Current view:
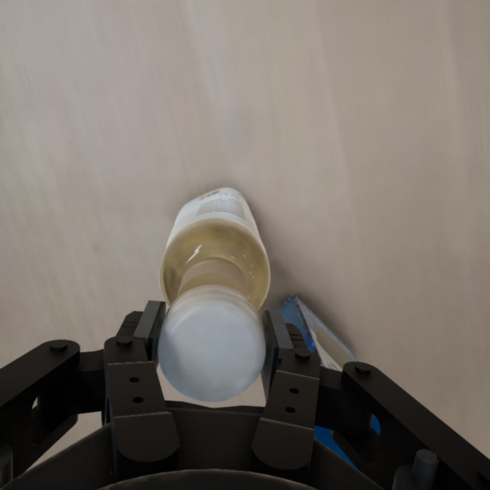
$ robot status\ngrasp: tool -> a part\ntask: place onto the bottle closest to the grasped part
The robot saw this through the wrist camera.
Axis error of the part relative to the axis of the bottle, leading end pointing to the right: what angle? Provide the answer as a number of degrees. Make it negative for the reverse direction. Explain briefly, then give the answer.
Leading end at [212, 333]
20 mm back along its center line: [212, 353]
If it were straight, that would be at [211, 358]
The difference has a component of 0.5 px to the right
At about 2.76 px/mm, that's 0.5 / 2.76 = 0.2 mm
Its tail end leans asin(0.2 / 20) = 1° that way, so its leading end points to the left
So: -1

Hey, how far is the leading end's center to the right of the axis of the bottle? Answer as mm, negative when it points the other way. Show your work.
Leading end at [212, 333], bottle at [212, 307]
Gap along the axis ≈ 34.7 mm
Pushed straight on, it lands at [214, 301]
Its miss has a component of 1.8 px to the right
Scale that way ≈ 2.1 px/mm
Offset = 1.8 / 2.1 = 0.9 mm
So: +0.9

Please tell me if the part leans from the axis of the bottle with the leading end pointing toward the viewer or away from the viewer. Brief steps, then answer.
Leading end at [212, 333]
20 mm back along its center line: [212, 353]
If it were straight, that would be at [211, 358]
The difference has a component of 4.5 px toward the viewer
At about 2.5 px/mm, that's 4.5 / 2.5 = 1.8 mm
Its tail end leans asin(1.8 / 20) = 5° that way, so its leading end points away from the viewer
So: away

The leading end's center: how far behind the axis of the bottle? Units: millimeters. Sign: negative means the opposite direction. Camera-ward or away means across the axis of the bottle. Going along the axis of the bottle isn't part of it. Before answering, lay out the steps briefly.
Leading end at [212, 333], bottle at [212, 307]
Gap along the axis ≈ 34.7 mm
Pushed straight on, it lands at [214, 301]
Its miss has a component of 6.3 px toward the viewer
Scale that way ≈ 1.96 px/mm
Offset = 6.3 / 1.96 = 3.2 mm
So: -3.2
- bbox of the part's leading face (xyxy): [161, 284, 263, 381]
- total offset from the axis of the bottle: 3.3 mm
